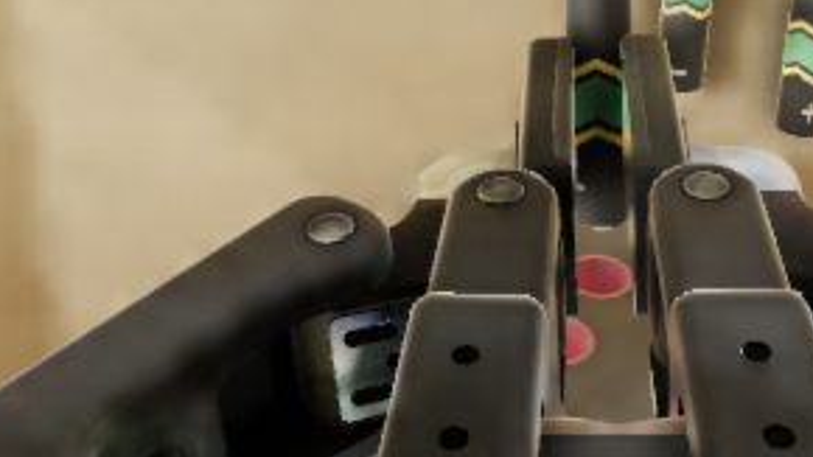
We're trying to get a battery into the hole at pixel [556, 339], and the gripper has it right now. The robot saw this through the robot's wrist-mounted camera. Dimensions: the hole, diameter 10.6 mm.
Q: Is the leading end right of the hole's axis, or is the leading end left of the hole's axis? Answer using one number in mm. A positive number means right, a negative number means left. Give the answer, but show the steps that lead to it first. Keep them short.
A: Leading end at [602, 225], hole at [556, 339]
Gap along the axis ≈ 26.0 mm
Pushed straight in, it lands at [590, 365]
Its miss has a component of 35.8 px right
Scale that way ≈ 6.26 px/mm
Offset = 35.8 / 6.26 = 5.7 mm
Final answer: 5.7

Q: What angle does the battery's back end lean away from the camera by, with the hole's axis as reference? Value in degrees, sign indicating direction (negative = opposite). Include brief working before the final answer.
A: If it were straight, the battery would be seen about 57° from end-on
It's seen about 66° from end-on
Its back end leans 66 - 57 = 9° away from the camera, so its leading end points toward the camera
Final answer: 9

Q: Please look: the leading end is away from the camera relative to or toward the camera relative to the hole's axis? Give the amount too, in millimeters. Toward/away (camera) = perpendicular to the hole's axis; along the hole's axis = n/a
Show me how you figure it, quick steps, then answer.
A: Leading end at [602, 225], hole at [556, 339]
Gap along the axis ≈ 26.0 mm
Pushed straight in, it lands at [590, 365]
Its miss has a component of 22.5 px toward the camera
Scale that way ≈ 4.12 px/mm
Offset = 22.5 / 4.12 = 5.5 mm
Final answer: Toward, 5.5 mm

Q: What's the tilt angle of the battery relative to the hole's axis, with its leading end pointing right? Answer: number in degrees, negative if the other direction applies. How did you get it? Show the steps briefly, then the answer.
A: Leading end at [602, 225]
30 mm back along its center line: [598, 30]
If it were straight, that would be at [617, 42]
The difference has a component of 20.2 px left
At about 7.09 px/mm, that's 20.2 / 7.09 = 2.8 mm
Its back end leans asin(2.8 / 30) = 5° that way, so its leading end points right
Final answer: 5

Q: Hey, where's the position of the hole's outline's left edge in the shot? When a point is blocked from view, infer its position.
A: [524, 336]

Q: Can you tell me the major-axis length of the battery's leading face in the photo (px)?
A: 57 px

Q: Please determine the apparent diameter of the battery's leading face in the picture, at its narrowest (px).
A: 23 px

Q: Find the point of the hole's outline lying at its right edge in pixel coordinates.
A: [589, 342]

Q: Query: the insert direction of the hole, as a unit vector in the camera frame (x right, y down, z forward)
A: [-0.04, 0.92, 0.38]

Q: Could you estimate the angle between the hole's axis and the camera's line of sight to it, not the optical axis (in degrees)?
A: 51°

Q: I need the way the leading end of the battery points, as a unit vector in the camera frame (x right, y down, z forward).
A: [0.04, 0.98, 0.21]

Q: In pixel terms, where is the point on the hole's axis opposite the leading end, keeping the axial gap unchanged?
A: [566, 202]
